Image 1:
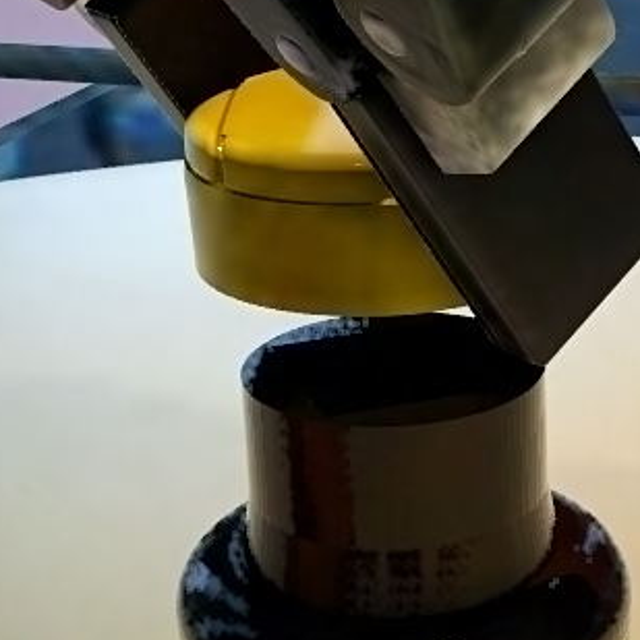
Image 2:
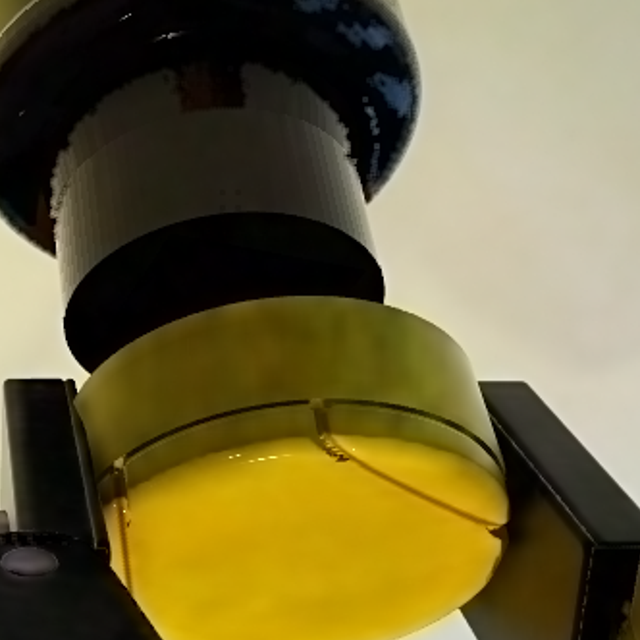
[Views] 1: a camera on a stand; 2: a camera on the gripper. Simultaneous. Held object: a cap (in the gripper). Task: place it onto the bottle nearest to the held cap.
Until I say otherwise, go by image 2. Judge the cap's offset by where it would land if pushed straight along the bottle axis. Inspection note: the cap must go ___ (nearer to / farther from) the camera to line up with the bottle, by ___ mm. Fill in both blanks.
Nearer to, 2 mm

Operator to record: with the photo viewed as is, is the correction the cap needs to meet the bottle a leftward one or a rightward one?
Leftward
